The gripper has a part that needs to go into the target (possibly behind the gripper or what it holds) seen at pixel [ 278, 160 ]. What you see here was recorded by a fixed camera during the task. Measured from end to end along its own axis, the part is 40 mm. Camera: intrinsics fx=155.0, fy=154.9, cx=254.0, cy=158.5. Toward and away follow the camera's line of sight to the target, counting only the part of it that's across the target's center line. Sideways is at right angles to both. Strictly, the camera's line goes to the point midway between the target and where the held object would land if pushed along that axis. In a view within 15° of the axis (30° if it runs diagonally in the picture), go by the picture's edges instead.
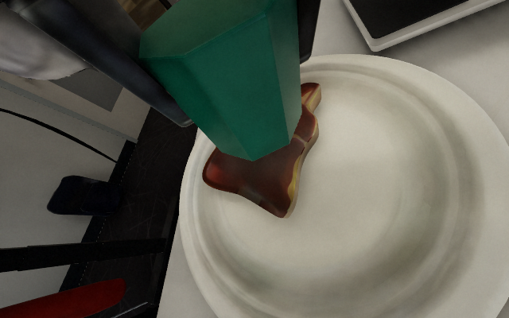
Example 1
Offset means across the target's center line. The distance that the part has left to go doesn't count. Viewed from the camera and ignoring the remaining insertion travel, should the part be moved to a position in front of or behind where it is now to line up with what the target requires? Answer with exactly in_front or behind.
in_front

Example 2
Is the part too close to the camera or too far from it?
Too far

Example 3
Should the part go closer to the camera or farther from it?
Closer

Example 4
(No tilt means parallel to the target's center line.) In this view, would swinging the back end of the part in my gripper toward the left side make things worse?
No

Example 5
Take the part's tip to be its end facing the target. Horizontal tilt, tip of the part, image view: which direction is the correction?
Right

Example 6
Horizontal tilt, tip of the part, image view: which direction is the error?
Left
